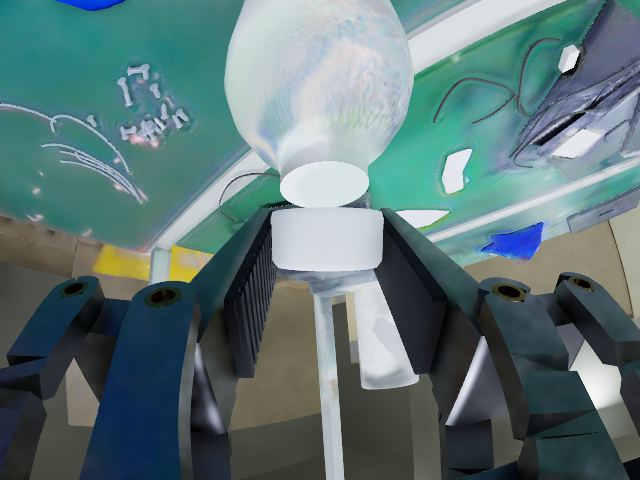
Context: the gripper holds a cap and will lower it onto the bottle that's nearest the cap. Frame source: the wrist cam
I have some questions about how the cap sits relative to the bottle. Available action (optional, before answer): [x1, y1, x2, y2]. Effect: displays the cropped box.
[220, 120, 390, 290]
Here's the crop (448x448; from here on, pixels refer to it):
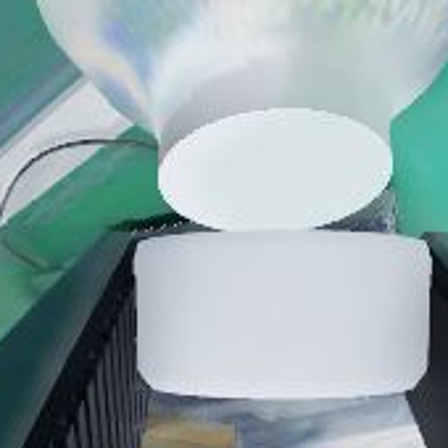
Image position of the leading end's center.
[282, 245]
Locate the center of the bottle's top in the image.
[276, 178]
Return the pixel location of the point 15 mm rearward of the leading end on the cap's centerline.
[282, 368]
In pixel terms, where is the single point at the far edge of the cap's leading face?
[287, 256]
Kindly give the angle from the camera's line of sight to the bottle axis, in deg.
58 degrees
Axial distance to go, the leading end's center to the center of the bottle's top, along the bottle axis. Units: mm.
9.7 mm
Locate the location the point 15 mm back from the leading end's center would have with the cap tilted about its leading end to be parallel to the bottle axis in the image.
[292, 362]
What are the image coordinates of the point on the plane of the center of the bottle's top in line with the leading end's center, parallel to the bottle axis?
[276, 177]
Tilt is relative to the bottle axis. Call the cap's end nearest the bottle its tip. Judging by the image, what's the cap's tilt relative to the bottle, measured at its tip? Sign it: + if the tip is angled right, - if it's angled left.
5°
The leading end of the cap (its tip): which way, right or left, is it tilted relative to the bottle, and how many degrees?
Right, 5°
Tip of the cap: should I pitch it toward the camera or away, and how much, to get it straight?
Away, 22°
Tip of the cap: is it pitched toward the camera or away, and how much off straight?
Toward, 22°
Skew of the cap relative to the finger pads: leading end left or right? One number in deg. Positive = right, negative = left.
0
